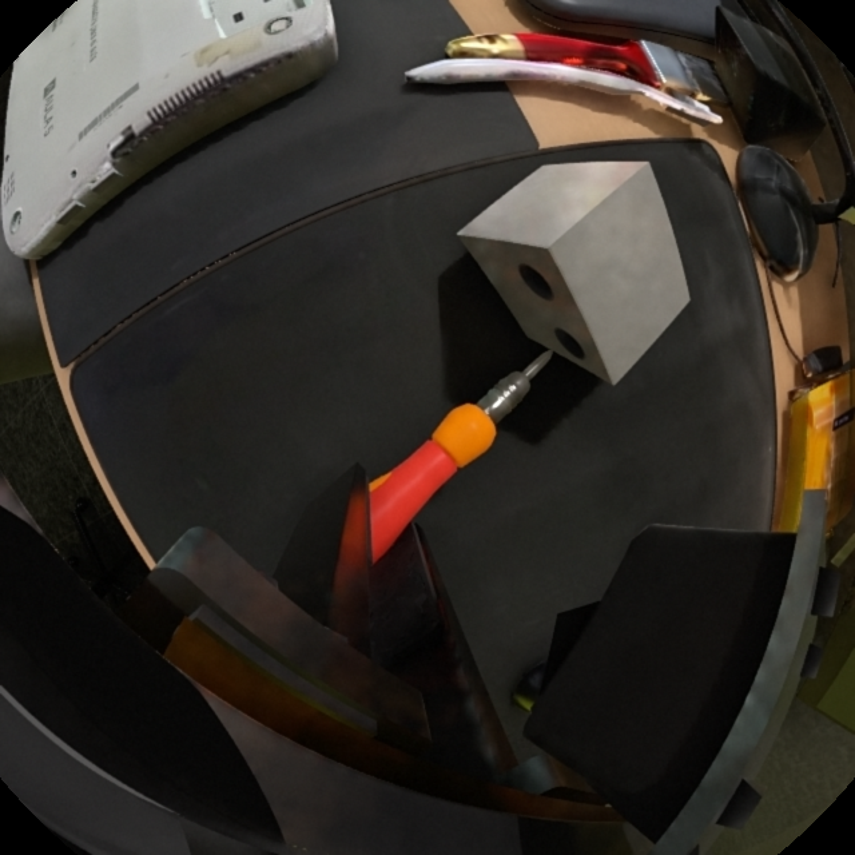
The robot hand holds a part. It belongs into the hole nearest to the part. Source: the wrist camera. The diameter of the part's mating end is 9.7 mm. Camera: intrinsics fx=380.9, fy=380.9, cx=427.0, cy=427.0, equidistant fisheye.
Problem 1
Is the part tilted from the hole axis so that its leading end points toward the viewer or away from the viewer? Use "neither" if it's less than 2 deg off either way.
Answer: Away
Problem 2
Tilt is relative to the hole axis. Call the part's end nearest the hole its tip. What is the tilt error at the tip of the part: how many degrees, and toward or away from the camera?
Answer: 12° away from the camera
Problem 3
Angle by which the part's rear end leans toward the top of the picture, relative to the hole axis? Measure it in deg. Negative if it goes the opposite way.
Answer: 0
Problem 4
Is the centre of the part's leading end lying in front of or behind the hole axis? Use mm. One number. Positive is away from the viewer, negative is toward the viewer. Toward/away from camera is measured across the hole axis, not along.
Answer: 2.0
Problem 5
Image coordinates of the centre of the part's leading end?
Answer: [552, 350]
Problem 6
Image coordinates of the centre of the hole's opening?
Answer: [569, 343]
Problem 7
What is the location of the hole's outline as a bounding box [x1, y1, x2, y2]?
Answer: [555, 328, 584, 358]
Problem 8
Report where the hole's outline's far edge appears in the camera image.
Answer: [565, 348]
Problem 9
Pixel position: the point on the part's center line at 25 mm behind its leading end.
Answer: [504, 396]
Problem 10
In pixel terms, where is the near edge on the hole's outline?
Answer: [574, 339]
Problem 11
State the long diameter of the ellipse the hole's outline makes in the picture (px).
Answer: 40
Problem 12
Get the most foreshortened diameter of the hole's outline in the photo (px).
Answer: 13
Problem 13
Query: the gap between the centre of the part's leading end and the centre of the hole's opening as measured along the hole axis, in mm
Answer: 5.8
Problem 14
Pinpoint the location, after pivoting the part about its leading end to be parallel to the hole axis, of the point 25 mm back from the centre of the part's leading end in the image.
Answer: [502, 399]
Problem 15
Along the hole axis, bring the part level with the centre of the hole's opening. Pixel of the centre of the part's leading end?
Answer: [563, 339]
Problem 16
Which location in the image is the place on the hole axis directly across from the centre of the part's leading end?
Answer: [558, 354]
